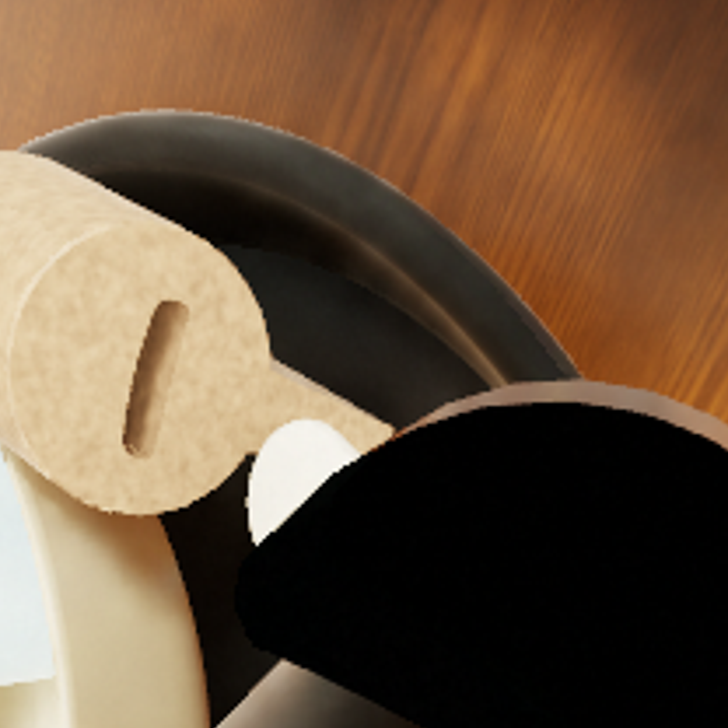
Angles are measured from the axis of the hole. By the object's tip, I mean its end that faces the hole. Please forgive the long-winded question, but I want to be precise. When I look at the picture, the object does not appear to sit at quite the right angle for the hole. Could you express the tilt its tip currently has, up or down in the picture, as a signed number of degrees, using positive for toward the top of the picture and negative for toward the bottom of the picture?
+8°
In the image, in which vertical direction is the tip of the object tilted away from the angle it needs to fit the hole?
Up
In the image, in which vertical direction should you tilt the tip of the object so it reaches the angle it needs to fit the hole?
Down
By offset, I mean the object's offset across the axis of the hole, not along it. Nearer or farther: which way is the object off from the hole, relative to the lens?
Farther
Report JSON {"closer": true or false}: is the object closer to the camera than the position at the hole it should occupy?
{"closer": false}
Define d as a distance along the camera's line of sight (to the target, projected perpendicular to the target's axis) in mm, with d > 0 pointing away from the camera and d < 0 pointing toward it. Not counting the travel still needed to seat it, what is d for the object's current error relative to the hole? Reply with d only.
8.1
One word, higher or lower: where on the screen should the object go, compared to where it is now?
higher
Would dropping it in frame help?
No
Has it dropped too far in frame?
Yes
